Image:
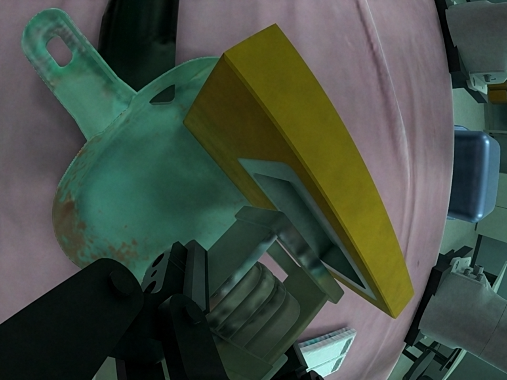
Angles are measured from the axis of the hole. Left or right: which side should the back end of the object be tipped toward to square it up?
Left
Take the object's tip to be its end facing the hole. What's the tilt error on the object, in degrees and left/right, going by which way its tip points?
6° left
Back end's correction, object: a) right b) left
b
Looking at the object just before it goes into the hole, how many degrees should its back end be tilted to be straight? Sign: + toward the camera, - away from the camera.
-9°
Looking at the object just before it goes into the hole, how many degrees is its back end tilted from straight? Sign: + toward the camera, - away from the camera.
+9°
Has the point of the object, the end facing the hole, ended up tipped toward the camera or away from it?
Away from it
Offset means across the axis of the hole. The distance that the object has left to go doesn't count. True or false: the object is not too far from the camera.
False
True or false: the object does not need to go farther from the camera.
True
